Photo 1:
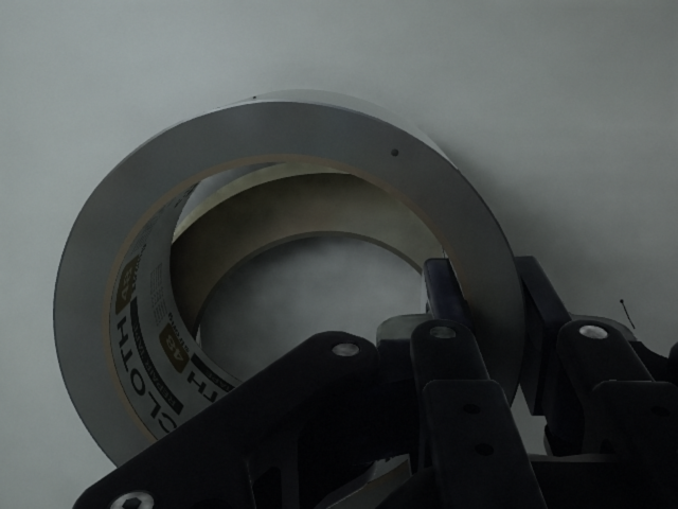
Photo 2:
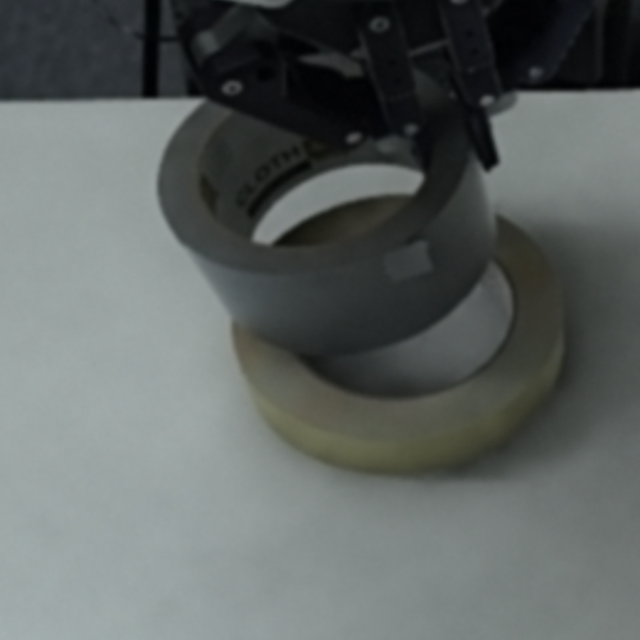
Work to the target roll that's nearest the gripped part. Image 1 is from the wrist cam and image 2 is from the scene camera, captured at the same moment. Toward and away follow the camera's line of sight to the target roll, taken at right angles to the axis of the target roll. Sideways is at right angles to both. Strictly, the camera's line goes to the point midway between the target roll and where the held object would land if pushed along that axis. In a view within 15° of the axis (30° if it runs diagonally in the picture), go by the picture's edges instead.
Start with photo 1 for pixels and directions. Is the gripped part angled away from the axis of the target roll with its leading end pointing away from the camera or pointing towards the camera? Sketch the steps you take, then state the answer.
Leading end at (305, 274)
30 mm back along its center line: (295, 311)
If it were straight, that would be at (314, 313)
The difference has a component of 5.7 px towards the camera
At about 3.87 px/mm, that's 5.7 / 3.87 = 1.5 mm
Its back end leans asin(1.5 / 30) = 3° that way, so its leading end points away from the camera
Final answer: away
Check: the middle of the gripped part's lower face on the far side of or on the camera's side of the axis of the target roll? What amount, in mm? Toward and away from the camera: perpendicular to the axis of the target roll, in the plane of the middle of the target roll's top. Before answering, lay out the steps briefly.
Photo 1: leading end at (305, 274), target roll at (324, 360)
Photo 2: leading end at (357, 242), target roll at (403, 308)
Let g be the gap along the axis, d the offset away from photo 1's camera, and s the offset to the right in photo 1
s ≈ 0.2 mm
In photo 1 it looks -24.5 mm out along the axis: 0.44 g + 0.9 d = -24.5
In photo 2 it looks 27.6 mm out along the axis: 0.6 g - 0.73 d + 0.31 s = 27.6
Solving: g = 8.0 mm, d = -31.1 mm
Final answer: 31.1 mm to the camera's side
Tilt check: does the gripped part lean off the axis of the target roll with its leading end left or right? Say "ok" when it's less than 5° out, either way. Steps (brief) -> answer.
Leading end at (305, 274)
30 mm back along its center line: (295, 311)
If it were straight, that would be at (314, 313)
The difference has a component of 17.8 px left
At about 4.16 px/mm, that's 17.8 / 4.16 = 4.3 mm
Its back end leans asin(4.3 / 30) = 8° that way, so its leading end points right
Final answer: right
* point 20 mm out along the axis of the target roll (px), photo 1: (331, 390)
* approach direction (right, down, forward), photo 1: [-0.12, -0.29, 0.95]
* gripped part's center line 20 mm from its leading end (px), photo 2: (341, 209)
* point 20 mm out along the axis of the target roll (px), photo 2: (397, 276)
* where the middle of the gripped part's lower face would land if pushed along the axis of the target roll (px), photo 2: (360, 255)
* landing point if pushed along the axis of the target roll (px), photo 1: (303, 265)
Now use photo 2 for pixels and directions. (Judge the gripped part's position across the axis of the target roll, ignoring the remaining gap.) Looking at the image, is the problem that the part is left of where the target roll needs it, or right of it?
It's left of it.
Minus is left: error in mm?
-11.5 mm
